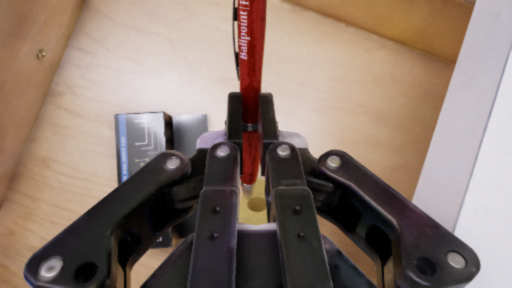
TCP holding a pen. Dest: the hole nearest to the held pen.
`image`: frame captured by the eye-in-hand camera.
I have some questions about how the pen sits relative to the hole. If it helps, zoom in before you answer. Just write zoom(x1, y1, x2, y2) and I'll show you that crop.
zoom(180, 130, 300, 250)
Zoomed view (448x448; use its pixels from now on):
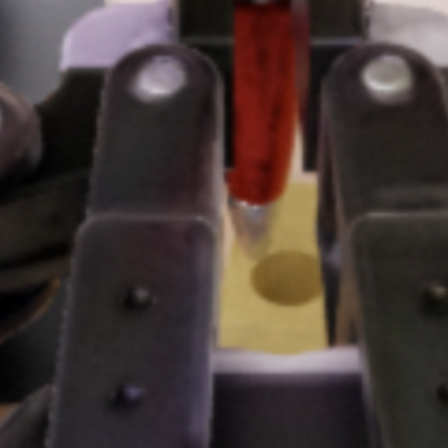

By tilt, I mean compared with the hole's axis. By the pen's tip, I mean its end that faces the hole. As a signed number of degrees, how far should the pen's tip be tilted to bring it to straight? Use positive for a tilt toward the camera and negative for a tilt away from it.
+2°

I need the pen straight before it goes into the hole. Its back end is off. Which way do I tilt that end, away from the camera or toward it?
Away from the camera.
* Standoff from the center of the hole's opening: 7.6 mm
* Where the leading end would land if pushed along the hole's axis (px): (255,288)
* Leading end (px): (255,254)
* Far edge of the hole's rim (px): (289,250)
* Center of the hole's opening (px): (289,277)

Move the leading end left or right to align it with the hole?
Right

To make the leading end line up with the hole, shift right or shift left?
Right
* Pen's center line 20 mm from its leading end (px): (256,161)
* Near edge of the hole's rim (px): (289,306)
